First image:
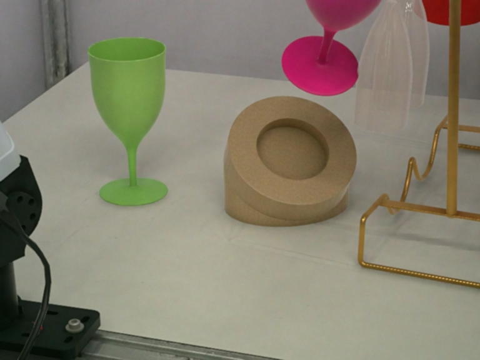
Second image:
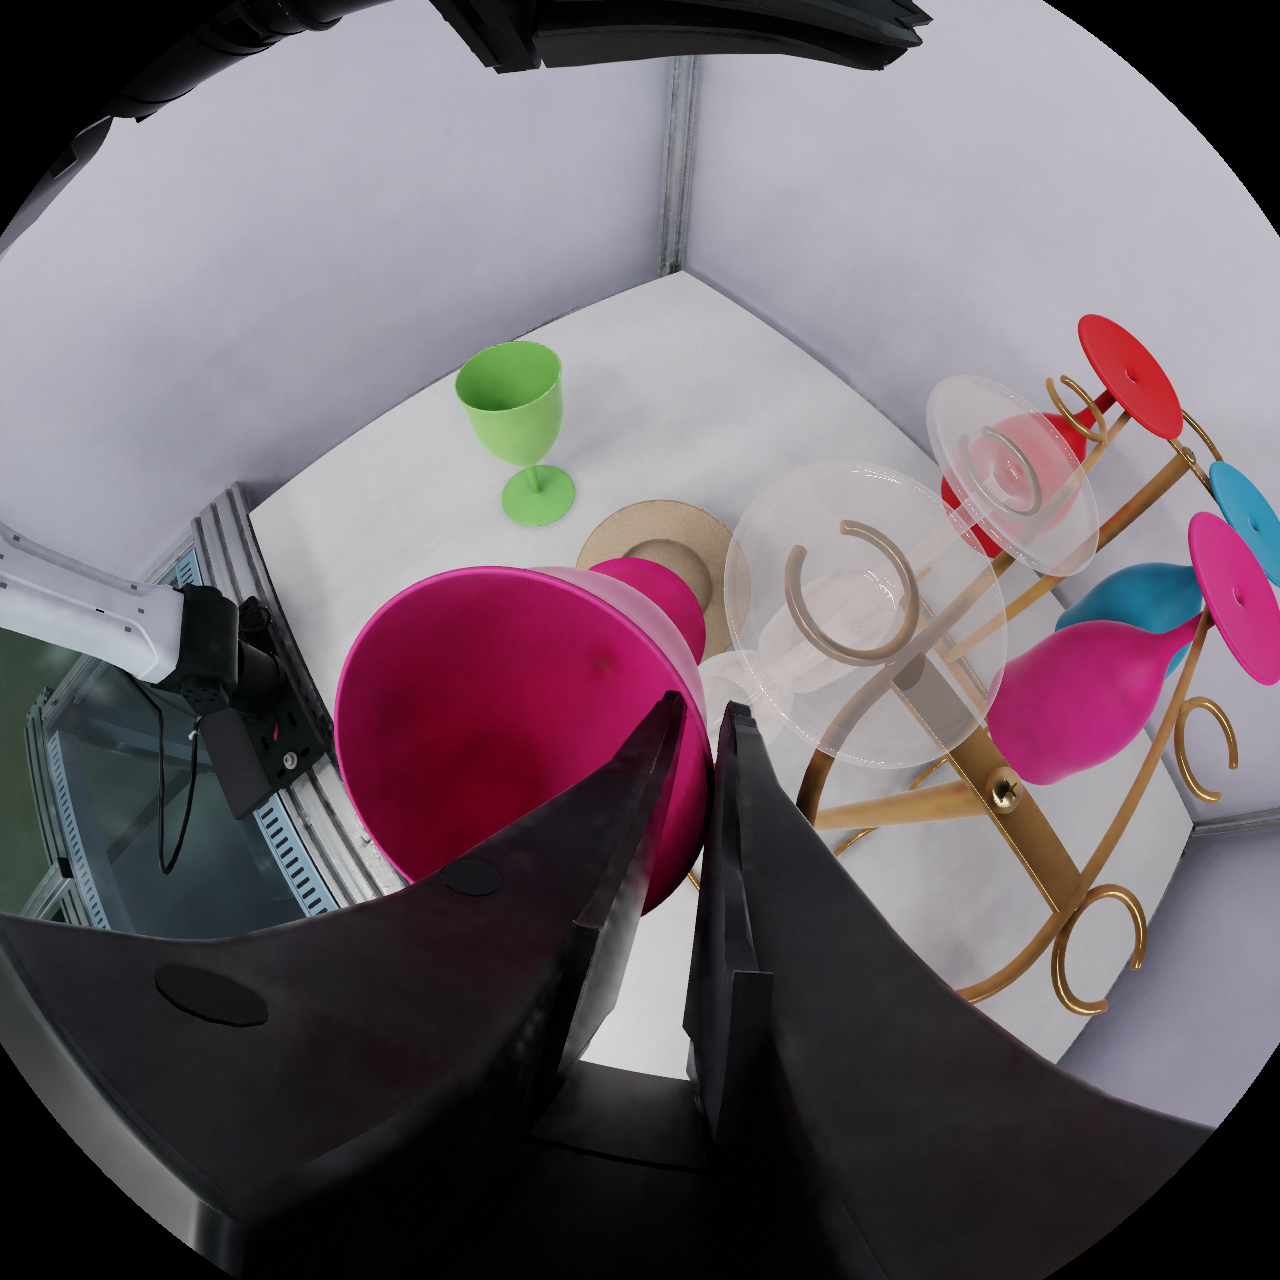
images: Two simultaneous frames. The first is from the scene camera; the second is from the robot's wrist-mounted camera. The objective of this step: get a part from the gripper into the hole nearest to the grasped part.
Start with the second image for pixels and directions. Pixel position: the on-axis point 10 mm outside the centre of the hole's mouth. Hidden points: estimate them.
(659, 592)
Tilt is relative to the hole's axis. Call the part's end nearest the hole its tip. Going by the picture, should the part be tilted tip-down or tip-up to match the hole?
tip-up
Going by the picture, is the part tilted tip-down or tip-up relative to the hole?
tip-down
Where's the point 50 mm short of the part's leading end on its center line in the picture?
(609, 655)
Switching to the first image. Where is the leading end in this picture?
(320, 66)
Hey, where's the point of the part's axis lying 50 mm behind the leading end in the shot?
(329, 30)
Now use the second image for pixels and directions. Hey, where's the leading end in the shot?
(628, 634)
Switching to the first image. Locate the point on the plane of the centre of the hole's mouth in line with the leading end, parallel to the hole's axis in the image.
(291, 148)
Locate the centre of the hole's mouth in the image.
(292, 148)
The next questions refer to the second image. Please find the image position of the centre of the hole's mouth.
(660, 590)
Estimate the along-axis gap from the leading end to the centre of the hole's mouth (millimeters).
142.4 mm
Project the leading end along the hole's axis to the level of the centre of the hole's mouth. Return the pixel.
(658, 589)
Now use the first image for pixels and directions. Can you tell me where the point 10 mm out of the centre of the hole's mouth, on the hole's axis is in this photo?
(294, 143)
